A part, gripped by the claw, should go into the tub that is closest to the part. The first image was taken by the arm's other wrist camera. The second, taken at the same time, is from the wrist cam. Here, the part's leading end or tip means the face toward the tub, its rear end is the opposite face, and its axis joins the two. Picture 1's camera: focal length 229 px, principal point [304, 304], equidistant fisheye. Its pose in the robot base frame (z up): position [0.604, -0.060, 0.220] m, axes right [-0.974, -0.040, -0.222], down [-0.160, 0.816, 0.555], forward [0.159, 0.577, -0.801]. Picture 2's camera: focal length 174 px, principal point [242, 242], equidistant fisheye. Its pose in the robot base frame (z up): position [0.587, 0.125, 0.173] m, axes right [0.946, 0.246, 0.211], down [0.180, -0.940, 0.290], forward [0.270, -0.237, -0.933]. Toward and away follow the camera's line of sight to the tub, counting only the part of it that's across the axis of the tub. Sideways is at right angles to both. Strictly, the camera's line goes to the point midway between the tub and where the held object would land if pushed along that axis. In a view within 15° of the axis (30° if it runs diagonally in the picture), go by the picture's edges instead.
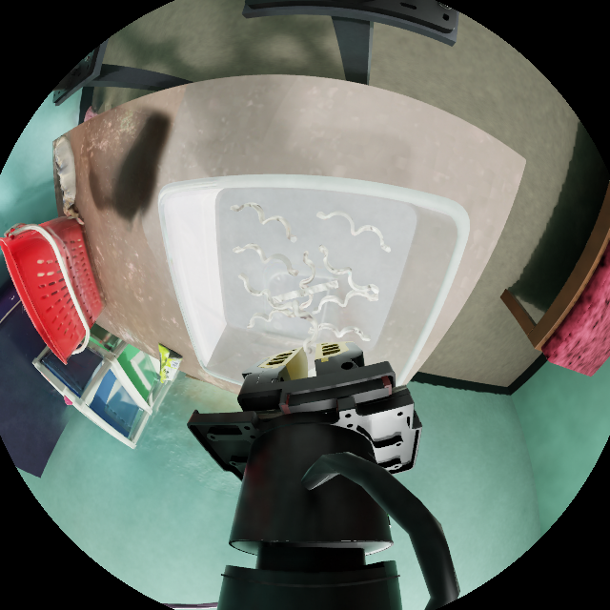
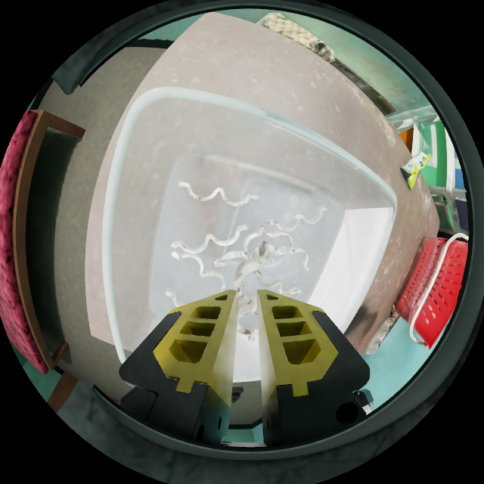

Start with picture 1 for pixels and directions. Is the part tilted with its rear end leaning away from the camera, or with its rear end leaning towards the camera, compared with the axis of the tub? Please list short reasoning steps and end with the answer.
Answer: Leading end at [310, 342]
10 mm back along its center line: [310, 349]
If it were straight, that would be at [308, 351]
The difference has a component of 2.2 px towards the camera
At about 0.88 px/mm, that's 2.2 / 0.88 = 2.5 mm
Its rear end leans asin(2.5 / 10) = 14° that way, so its leading end points away from the camera
Answer: Towards
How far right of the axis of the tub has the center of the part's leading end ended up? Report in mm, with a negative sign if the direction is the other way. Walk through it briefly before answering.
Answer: Leading end at [310, 342], tub at [284, 325]
Gap along the axis ≈ 9.3 mm
Pushed straight in, it lands at [313, 335]
Its miss has a component of 30.3 px right
Scale that way ≈ 1.2 px/mm
Offset = 30.3 / 1.2 = 25.2 mm
Answer: 25.2
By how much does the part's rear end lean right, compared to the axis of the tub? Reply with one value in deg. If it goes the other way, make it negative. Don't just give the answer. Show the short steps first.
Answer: Leading end at [310, 342]
10 mm back along its center line: [310, 349]
If it were straight, that would be at [308, 351]
The difference has a component of 1.5 px right
At about 1.29 px/mm, that's 1.5 / 1.29 = 1.2 mm
Its rear end leans asin(1.2 / 10) = 7° that way, so its leading end points left
Answer: 7
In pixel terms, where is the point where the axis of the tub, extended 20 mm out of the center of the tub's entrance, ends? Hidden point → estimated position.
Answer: [277, 341]
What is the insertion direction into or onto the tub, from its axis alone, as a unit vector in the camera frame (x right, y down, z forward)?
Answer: [0.22, -0.56, 0.80]
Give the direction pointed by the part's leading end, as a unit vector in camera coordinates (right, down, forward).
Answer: [0.04, -0.39, 0.92]
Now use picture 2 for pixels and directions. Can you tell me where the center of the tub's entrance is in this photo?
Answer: [274, 298]
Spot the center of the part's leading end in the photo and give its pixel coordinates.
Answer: [246, 298]
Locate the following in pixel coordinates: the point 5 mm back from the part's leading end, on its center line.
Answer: [247, 304]
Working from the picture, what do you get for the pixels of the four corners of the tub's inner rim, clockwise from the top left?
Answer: [142, 93], [397, 199], [319, 365], [129, 368]
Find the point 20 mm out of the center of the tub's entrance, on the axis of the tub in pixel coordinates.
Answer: [286, 316]
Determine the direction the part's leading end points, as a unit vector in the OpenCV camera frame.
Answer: [0.01, -0.45, 0.89]
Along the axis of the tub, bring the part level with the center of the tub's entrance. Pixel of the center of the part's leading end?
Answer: [243, 290]
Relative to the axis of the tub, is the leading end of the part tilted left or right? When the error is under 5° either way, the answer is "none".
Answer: Right
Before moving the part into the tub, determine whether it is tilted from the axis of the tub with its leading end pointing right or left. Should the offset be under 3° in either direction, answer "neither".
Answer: Right
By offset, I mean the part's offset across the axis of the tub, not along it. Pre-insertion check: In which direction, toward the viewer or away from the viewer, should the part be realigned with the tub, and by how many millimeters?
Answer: Away from the viewer, 19.9 mm
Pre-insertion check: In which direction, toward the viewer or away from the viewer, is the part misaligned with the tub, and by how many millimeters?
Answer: Toward the viewer, 19.9 mm
